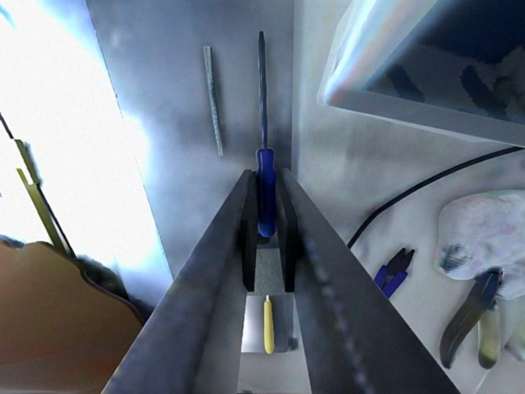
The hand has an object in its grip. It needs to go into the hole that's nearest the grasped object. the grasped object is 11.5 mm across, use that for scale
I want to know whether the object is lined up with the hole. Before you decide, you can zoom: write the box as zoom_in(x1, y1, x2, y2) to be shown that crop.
zoom_in(200, 160, 310, 270)
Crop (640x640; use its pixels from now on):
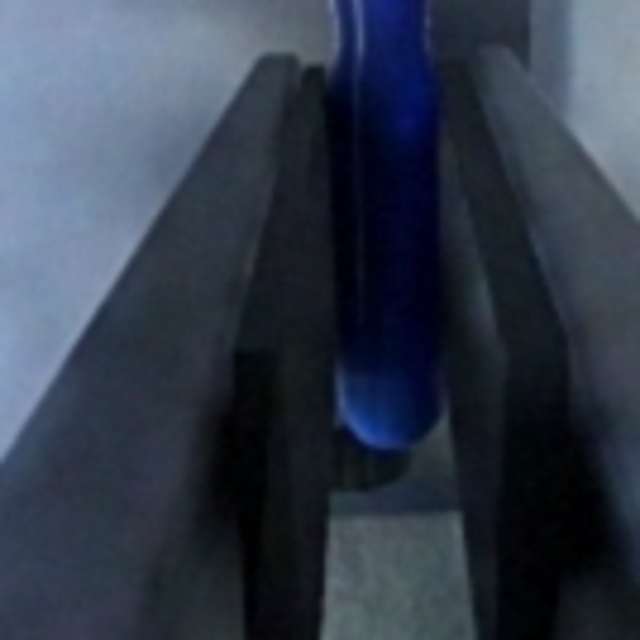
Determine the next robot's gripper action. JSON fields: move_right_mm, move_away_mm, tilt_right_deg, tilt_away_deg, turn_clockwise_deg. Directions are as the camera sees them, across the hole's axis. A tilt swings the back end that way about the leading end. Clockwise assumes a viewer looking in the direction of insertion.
{"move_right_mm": -4.4, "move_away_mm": 0.2, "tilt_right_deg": 0, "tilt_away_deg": 1, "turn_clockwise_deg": 0}
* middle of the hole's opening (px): (354, 456)
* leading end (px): (394, 427)
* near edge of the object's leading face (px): (397, 454)
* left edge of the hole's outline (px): (295, 458)
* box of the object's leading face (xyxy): [349, 403, 441, 453]
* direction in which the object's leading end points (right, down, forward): [0.04, 0.94, 0.35]
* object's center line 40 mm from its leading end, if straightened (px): (382, 46)
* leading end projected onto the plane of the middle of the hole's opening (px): (395, 456)
